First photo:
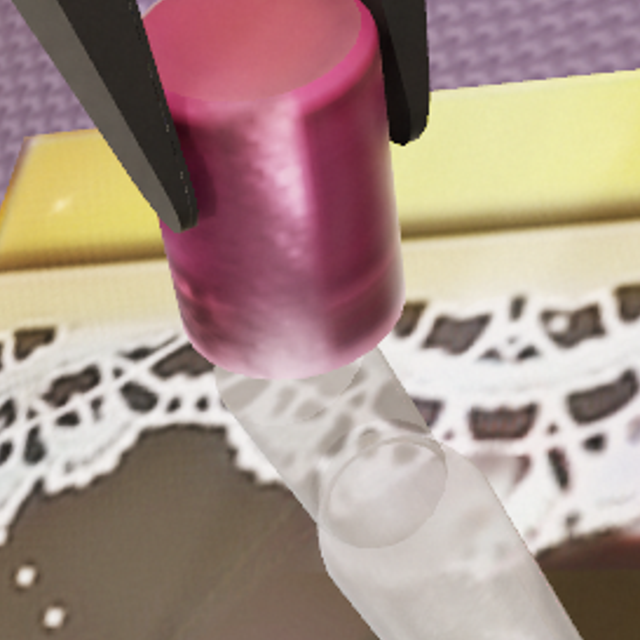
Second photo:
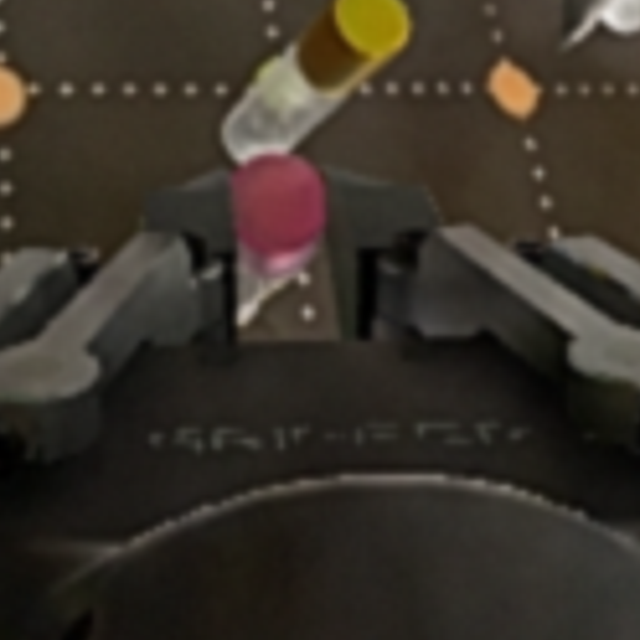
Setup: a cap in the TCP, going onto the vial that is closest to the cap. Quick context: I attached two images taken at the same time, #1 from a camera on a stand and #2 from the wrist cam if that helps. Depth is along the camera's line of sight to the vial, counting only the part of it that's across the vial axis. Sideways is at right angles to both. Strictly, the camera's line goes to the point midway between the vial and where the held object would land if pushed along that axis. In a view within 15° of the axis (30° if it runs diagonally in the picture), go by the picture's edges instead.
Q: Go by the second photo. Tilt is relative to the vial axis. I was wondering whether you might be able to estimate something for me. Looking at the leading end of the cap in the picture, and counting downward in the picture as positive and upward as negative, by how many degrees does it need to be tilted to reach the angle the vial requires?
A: +4°
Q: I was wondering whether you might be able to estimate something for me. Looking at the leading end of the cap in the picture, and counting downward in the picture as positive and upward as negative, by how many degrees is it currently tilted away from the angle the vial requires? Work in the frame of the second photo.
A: -4°
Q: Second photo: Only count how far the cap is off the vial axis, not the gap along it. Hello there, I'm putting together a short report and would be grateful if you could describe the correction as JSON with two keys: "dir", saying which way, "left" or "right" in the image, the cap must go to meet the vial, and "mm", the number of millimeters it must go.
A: {"dir": "right", "mm": 3}
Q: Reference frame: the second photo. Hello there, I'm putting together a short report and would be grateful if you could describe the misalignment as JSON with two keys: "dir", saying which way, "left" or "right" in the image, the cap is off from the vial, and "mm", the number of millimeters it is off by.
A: {"dir": "left", "mm": 3}
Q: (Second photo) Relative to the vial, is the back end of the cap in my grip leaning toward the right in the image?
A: No
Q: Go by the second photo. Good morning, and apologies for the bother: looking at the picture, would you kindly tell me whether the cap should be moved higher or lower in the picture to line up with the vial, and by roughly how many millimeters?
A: Lower, by 1 mm
